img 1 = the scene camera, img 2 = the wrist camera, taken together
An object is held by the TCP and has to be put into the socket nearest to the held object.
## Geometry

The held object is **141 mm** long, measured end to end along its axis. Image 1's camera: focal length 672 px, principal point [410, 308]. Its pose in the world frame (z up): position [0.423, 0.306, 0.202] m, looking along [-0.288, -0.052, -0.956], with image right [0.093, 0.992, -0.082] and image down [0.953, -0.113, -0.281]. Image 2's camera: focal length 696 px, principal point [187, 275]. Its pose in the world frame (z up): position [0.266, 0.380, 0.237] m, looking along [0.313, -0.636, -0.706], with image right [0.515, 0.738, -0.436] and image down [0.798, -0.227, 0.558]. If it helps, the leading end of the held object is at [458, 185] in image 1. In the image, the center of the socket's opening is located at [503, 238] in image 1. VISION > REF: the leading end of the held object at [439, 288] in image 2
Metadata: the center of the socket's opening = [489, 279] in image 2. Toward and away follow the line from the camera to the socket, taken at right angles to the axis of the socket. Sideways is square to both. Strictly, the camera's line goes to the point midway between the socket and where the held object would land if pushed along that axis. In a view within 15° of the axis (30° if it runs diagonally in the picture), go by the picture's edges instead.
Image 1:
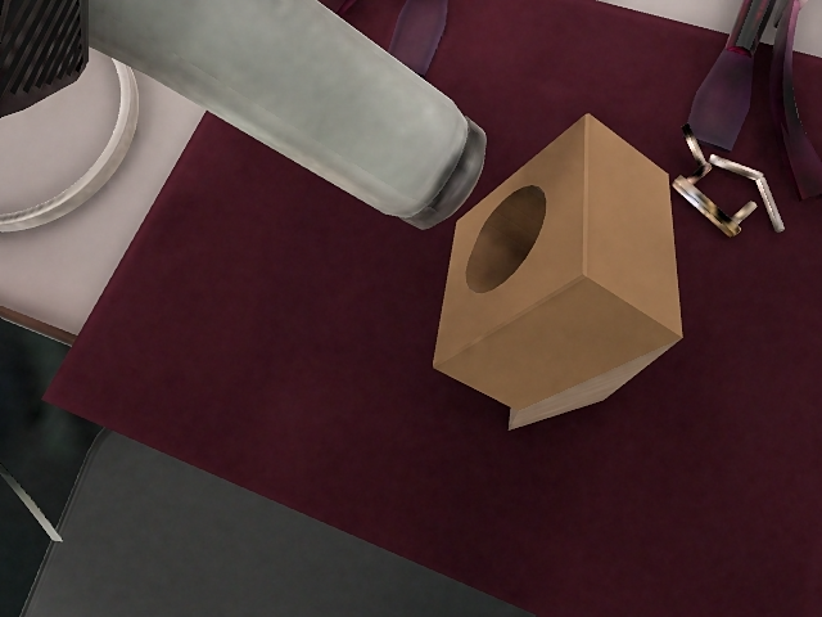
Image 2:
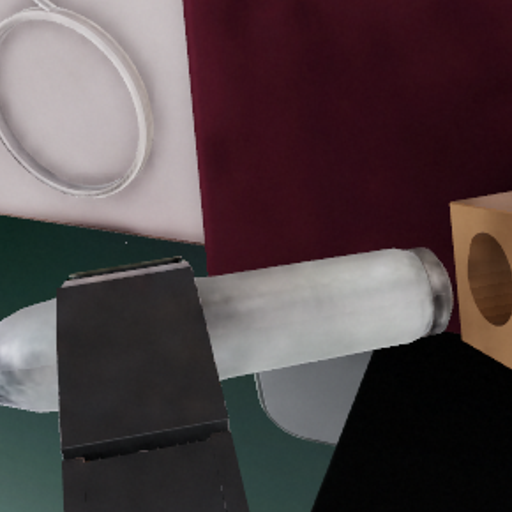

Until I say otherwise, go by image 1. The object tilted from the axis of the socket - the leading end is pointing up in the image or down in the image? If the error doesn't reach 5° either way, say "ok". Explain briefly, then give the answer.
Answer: Leading end at [458, 185]
50 mm back along its center line: [231, 36]
If it were straight, that would be at [230, 38]
The difference has a component of 2.5 px up in the image
At about 5.92 px/mm, that's 2.5 / 5.92 = 0.4 mm
Its tail end leans asin(0.4 / 50) = 0° that way
Final answer: ok

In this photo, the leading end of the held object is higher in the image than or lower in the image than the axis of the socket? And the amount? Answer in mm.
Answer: Higher, 4.3 mm

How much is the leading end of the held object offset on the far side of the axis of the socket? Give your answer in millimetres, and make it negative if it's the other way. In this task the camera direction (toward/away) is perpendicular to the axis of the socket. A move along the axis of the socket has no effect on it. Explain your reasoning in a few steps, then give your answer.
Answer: Image 1: leading end at [458, 185], socket at [503, 238]
Image 2: leading end at [439, 288], socket at [489, 279]
Let g be the gap along the axis, d the offset away from image 1's camera, and s the offset downward in image 1
s ≈ -4.3 mm
In image 1 it looks 13.4 mm out along the axis: 0.9 g + 0.44 d + 0.01 s = 13.4
In image 2 it looks 0.1 mm across the axis (down is positive): -0.9 d + 0.43 s = 0.1
Solving: g = 16.0 mm, d = -2.2 mm
Final answer: -2.2
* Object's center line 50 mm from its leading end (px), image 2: [254, 320]
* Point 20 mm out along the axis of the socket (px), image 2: [418, 291]
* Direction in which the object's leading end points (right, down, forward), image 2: [0.98, -0.17, 0.05]
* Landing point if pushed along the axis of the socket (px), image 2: [497, 278]
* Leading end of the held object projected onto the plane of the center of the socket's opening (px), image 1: [518, 224]
